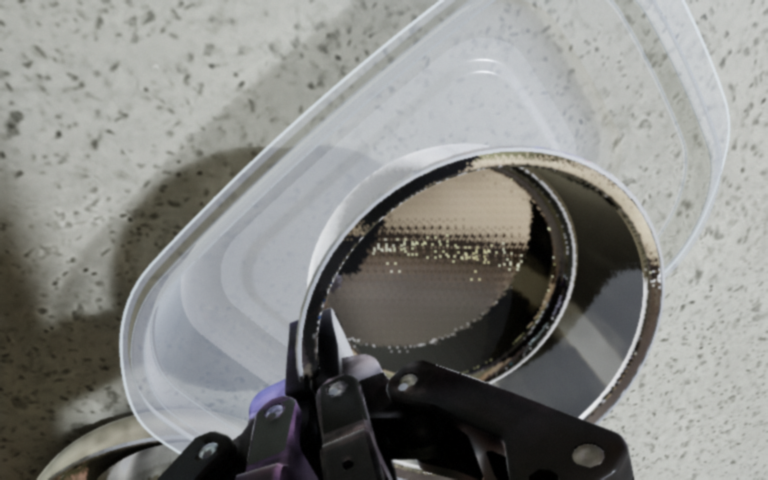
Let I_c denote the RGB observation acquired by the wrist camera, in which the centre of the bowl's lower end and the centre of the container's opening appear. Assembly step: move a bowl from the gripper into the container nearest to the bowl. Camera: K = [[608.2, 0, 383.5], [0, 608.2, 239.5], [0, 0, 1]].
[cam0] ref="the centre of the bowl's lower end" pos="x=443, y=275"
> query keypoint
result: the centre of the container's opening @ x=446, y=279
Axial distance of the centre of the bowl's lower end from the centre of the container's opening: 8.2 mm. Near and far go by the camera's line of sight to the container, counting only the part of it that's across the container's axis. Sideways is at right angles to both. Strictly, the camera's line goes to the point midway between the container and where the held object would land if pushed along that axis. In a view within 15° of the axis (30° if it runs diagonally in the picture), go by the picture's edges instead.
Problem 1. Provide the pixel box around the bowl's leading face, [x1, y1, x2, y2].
[315, 149, 562, 384]

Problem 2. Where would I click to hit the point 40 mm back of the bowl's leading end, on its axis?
x=487, y=331

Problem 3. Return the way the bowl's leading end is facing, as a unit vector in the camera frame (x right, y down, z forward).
[-0.23, -0.36, 0.91]

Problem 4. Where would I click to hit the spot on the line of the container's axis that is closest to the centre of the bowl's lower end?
x=454, y=290

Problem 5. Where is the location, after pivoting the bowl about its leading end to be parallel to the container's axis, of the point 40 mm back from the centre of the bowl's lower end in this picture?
x=491, y=343

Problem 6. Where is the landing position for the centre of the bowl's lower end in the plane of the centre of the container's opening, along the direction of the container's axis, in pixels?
x=435, y=264

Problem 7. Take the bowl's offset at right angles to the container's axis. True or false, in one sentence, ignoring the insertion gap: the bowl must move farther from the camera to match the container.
True, it must move farther from the camera.

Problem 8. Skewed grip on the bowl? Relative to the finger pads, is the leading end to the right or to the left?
left

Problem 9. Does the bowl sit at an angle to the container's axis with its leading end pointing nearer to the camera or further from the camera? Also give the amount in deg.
further, 6°

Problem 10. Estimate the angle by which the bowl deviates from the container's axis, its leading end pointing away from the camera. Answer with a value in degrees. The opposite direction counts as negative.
6
